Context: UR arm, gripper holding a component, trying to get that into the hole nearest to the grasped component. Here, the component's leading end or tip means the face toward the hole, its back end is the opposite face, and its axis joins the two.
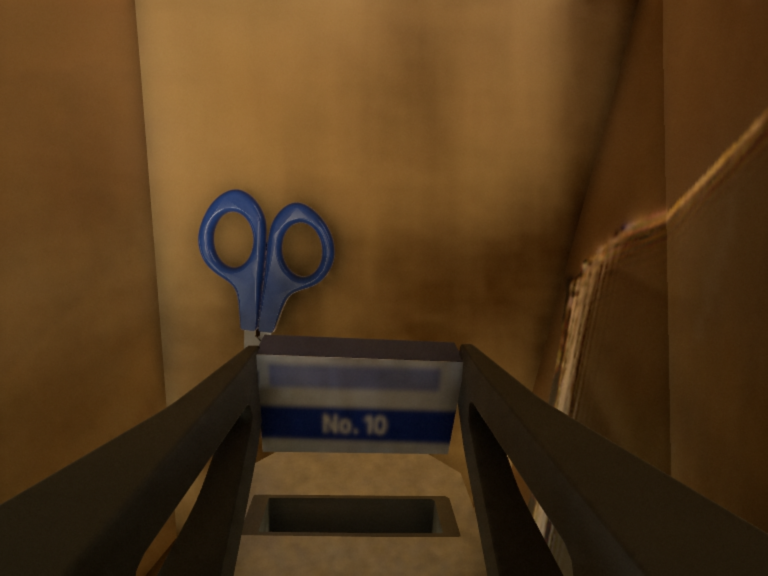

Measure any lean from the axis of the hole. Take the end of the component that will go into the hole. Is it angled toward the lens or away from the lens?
Away from the lens

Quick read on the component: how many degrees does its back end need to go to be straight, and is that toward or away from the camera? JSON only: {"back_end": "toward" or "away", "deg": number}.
{"back_end": "away", "deg": 4}

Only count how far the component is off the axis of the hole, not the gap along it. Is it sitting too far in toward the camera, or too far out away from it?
Too far in toward the camera

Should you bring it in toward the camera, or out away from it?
Out away from it

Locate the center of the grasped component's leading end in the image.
[356, 439]

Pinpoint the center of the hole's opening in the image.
[352, 514]

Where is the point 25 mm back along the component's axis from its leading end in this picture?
[361, 356]

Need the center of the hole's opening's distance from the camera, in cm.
14.7 cm

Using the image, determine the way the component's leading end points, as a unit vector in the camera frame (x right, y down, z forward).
[-0.06, 0.96, 0.27]

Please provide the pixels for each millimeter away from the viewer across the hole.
2.4

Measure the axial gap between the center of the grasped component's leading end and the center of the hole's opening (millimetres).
26.3 mm

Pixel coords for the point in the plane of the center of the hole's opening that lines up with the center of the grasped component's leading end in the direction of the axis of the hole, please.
[353, 522]
